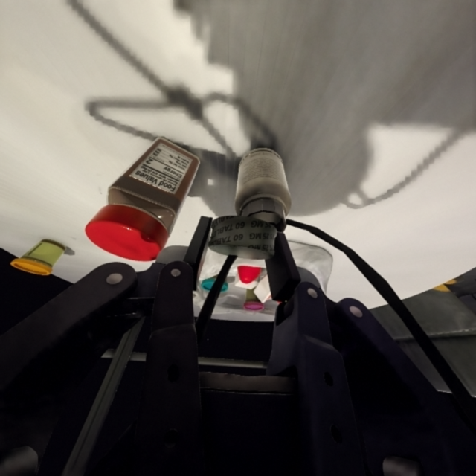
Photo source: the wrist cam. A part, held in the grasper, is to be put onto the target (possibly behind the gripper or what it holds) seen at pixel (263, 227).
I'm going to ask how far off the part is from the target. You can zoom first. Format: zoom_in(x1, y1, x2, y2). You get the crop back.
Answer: zoom_in(170, 130, 350, 310)
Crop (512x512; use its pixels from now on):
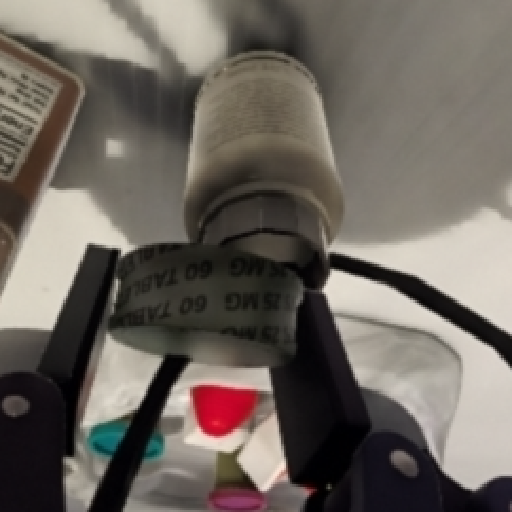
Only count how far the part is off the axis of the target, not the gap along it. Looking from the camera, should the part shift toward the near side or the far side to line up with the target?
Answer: Far side
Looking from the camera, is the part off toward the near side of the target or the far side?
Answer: Near side
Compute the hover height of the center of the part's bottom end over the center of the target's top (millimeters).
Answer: 15.6 mm
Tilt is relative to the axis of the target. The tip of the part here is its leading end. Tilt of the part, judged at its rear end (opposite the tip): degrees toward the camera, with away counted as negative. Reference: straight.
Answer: -21.4°
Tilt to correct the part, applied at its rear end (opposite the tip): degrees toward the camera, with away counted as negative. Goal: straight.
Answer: 21.4°
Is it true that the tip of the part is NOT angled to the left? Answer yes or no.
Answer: yes
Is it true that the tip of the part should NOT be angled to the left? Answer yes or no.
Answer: no
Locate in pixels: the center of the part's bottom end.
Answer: [209, 282]
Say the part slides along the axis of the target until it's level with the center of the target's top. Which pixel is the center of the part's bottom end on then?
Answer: [211, 232]
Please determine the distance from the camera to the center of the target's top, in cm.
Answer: 11.8 cm
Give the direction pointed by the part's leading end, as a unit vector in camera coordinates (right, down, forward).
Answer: [0.14, -0.95, 0.27]
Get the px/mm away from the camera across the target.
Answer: 2.6
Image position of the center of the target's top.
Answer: [264, 276]
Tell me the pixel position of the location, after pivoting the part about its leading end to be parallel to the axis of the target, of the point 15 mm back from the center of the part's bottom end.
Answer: [206, 340]
